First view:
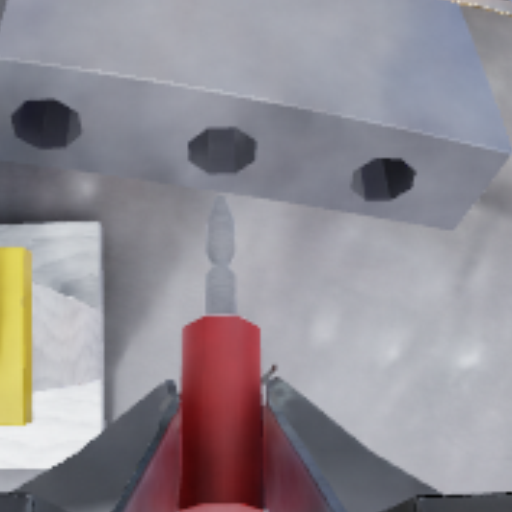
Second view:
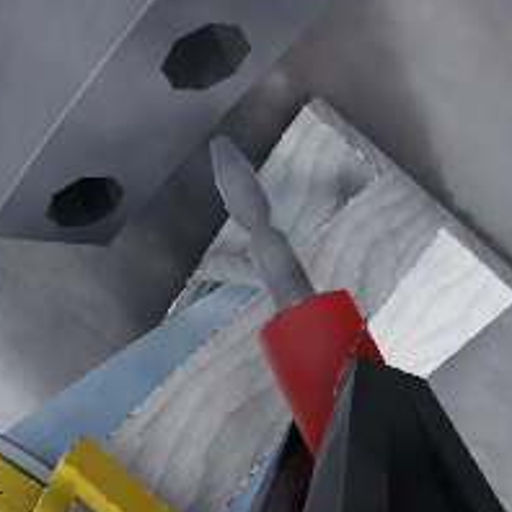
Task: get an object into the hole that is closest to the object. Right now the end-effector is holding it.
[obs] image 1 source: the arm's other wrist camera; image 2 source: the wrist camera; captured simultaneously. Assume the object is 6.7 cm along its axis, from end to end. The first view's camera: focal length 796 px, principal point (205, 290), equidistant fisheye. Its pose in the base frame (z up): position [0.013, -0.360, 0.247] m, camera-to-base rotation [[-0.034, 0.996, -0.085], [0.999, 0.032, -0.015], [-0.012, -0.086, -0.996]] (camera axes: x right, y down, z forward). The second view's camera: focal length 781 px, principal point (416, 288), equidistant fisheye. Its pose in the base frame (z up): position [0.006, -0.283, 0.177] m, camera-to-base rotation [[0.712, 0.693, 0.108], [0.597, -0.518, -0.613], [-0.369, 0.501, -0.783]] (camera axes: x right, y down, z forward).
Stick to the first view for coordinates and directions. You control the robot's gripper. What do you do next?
Shift the object 0.7 mm right and 5.0 mm away from the camera. Then guide it straight in.
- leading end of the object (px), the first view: (220, 198)
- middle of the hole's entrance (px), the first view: (222, 151)
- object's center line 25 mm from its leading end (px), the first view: (220, 301)
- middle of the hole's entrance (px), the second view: (206, 57)
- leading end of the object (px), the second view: (217, 140)
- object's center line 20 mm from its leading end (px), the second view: (268, 245)
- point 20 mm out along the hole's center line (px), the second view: (250, 144)
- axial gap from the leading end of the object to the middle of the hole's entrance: 18.4 mm
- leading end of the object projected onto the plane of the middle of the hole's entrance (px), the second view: (179, 59)
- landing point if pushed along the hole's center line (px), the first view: (218, 136)
